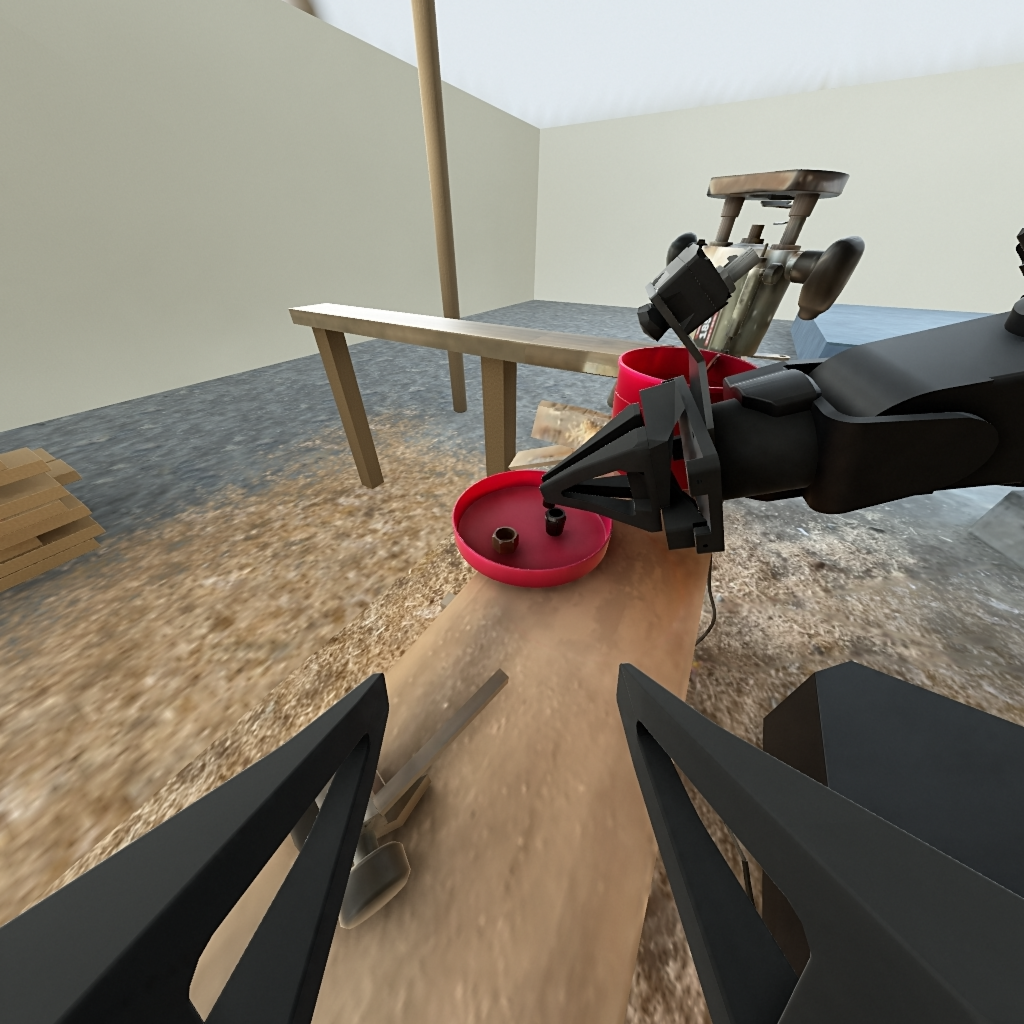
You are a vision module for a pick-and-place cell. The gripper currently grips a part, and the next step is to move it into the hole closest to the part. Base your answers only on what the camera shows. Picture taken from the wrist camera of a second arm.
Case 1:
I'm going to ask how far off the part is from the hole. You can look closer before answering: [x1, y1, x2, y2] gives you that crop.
[500, 450, 600, 550]
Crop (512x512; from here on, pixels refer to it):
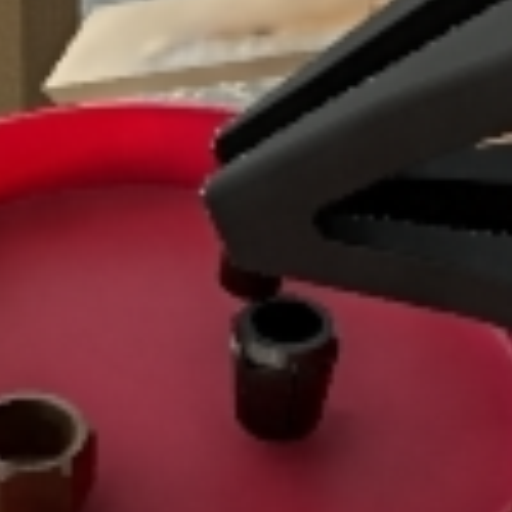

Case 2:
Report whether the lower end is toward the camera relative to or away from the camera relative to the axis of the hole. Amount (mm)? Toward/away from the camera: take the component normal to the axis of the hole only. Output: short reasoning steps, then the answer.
Lower end at [249, 280], hole at [286, 321]
Gap along the axis ≈ 2.4 mm
Pushed straight in, it lands at [247, 293]
Its miss has a component of 24.7 px away from the camera
Scale that way ≈ 4.22 px/mm
Offset = 24.7 / 4.22 = 5.9 mm
So: 5.9 mm away

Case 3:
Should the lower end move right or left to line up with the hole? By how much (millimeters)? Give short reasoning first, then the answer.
Lower end at [249, 280], hole at [286, 321]
Gap along the axis ≈ 2.4 mm
Pushed straight in, it lands at [247, 293]
Its miss has a component of 41.5 px left
Scale that way ≈ 6.94 px/mm
Offset = 41.5 / 6.94 = 6.0 mm
So: 6.0 mm right
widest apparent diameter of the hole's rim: 71 px
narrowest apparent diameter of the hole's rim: 44 px
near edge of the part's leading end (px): [246, 302]
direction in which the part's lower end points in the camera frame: [-0.13, 0.70, 0.70]
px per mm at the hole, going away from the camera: 4.3
